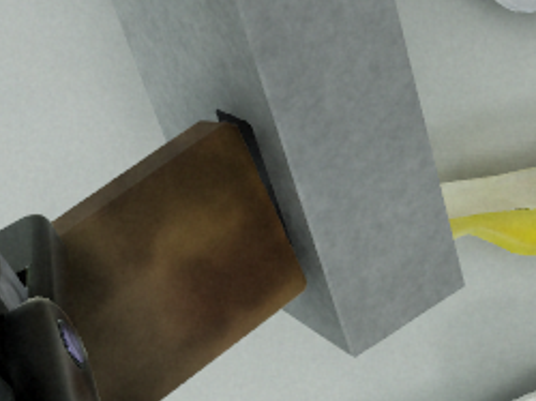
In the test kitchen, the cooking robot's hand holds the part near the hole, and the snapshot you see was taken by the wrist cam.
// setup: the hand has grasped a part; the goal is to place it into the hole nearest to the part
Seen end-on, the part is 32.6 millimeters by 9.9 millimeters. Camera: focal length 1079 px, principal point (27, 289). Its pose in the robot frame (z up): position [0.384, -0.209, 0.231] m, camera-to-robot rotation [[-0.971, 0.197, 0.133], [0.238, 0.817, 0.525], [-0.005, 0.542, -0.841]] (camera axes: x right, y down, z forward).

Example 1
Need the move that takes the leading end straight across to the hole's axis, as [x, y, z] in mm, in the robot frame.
[1.1, 2.7, -3.4]
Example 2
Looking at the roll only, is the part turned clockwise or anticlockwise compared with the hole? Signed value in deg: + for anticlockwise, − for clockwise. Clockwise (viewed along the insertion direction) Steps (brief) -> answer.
Across its leading end, its midline runs from (219, 116) to (295, 282)
Matched to the hole, that would run from (228, 118) to (285, 279)
So it's rolled about 9° anticlockwise
So: +9
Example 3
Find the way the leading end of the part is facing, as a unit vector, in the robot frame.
[-0.85, -0.14, -0.51]
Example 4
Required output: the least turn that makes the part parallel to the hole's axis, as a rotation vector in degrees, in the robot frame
[-1, 7, 0]
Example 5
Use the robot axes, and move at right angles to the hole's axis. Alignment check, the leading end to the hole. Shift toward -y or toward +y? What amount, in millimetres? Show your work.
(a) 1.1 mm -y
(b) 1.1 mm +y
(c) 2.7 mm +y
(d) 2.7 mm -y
Move toward the bottom of the picture ≈ 0.1 mm, along [-0.35, 0.80, 0.49]
Move away from the viewer ≈ 4.5 mm, along [0.25, 0.59, -0.77]
y: 0.1 × 0.8 + 4.5 × 0.59 = 2.7 mm
So: c
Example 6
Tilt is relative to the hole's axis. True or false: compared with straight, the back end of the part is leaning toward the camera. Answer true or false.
true
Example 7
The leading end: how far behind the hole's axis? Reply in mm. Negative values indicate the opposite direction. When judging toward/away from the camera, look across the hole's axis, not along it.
-4.5
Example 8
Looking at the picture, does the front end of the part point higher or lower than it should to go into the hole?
higher
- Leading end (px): (258, 202)
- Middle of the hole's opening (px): (261, 201)
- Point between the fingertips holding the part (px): (59, 354)
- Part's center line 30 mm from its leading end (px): (117, 304)
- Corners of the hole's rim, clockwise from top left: (213, 107), (250, 123), (307, 291), (271, 268)
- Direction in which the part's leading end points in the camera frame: [0.79, -0.56, 0.24]
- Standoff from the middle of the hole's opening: 2.3 mm
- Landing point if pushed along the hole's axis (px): (269, 195)
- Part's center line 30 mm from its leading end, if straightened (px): (106, 297)
